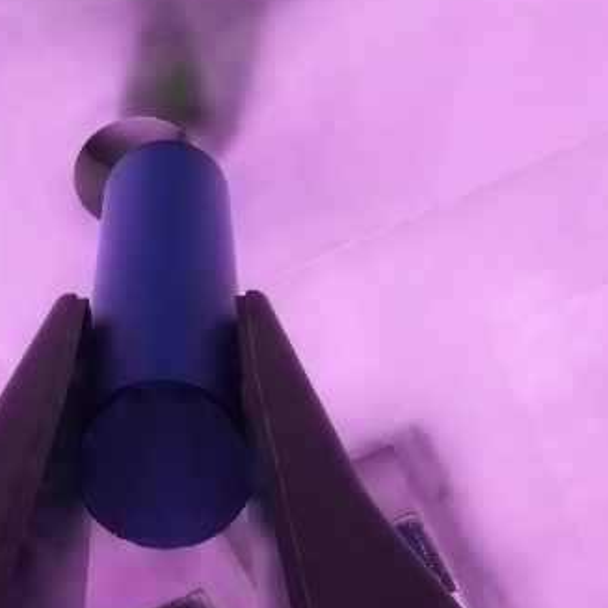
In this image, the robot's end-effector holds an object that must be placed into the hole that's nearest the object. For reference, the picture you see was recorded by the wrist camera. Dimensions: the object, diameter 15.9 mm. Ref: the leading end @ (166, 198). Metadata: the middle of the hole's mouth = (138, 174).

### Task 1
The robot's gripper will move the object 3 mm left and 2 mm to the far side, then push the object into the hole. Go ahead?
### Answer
No. Tilt the object's tail end 5° right and 10° to the far side, pivoting on its leading end. Then make that move, and push it straight in.
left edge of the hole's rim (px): (74, 184)
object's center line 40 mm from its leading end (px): (164, 398)
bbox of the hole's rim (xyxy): [74, 117, 201, 229]
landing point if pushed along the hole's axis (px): (160, 155)
